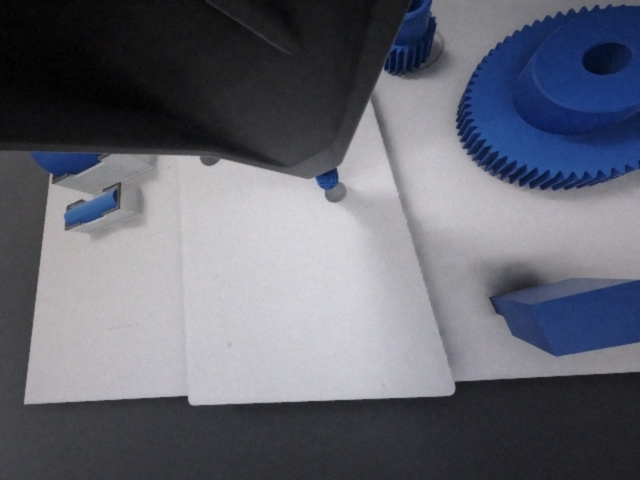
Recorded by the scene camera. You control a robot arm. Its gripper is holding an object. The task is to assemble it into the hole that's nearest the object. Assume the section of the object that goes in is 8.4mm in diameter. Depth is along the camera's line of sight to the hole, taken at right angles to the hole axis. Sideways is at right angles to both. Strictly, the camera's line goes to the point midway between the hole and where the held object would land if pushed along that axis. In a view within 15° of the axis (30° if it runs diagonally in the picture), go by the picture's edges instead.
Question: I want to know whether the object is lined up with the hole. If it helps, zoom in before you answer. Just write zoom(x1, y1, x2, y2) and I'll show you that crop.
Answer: zoom(280, 140, 380, 240)
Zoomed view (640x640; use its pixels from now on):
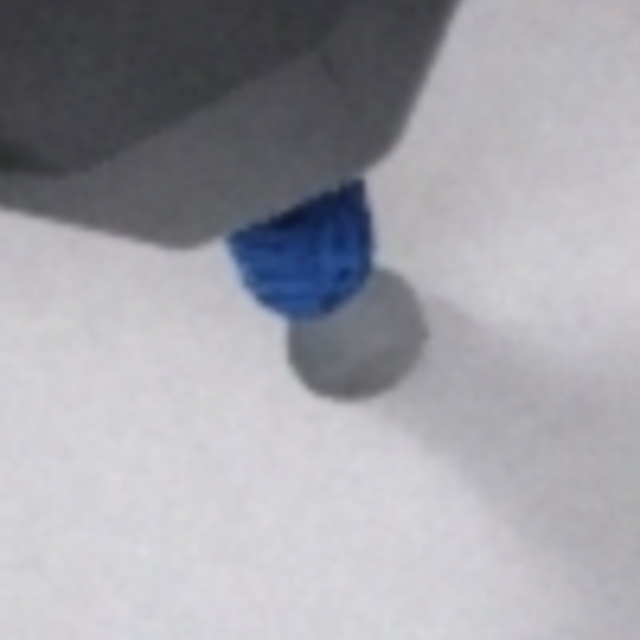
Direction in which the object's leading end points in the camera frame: [0.18, 0.16, 0.97]

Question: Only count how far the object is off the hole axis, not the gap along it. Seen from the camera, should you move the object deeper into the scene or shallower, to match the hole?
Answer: Shallower

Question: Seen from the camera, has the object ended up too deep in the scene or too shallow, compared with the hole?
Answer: Too deep
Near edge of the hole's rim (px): [388, 388]

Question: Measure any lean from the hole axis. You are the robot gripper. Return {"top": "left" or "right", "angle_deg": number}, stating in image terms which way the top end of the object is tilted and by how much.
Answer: {"top": "right", "angle_deg": 6}

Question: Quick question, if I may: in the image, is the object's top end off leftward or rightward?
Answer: It is off 6° rightward.
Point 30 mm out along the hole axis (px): [193, 59]
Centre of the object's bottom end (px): [307, 254]

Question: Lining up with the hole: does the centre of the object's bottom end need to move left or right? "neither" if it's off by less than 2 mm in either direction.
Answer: neither

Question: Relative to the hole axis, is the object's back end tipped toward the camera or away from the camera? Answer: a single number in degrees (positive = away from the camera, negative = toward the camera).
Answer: -3
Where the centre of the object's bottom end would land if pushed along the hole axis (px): [331, 296]
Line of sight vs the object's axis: 27°
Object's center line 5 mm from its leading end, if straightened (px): [284, 215]
